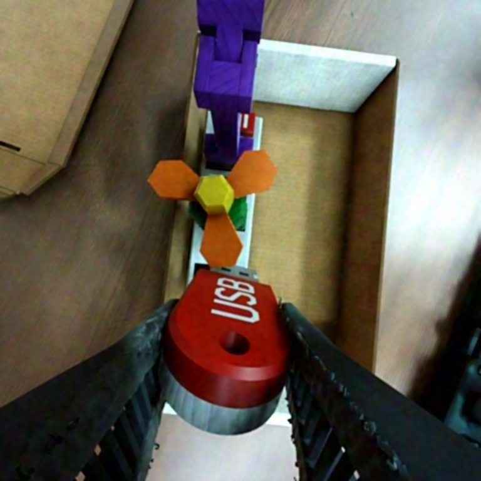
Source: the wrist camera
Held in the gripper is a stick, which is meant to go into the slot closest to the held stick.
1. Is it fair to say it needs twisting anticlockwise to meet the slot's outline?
Yes
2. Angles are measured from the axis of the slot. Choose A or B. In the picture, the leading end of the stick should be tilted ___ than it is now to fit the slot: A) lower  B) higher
A
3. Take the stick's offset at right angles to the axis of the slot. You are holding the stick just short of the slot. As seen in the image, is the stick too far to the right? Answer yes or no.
Yes
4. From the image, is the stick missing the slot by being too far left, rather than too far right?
No
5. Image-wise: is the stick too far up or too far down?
Too far up
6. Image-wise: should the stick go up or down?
Down
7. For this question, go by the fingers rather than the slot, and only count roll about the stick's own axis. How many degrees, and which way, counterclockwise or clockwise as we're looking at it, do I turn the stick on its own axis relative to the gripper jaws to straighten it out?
12 degrees counterclockwise
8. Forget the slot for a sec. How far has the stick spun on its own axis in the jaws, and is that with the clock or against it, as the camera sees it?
12 degrees with the clock
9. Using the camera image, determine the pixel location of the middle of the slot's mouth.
(216, 277)
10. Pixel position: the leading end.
(233, 271)
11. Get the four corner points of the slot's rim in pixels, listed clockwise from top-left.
(196, 265), (239, 269), (236, 289), (194, 284)
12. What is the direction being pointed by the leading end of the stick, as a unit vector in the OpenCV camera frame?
[-0.01, -0.17, 0.98]
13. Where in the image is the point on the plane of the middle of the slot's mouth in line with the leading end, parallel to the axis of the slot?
(233, 269)
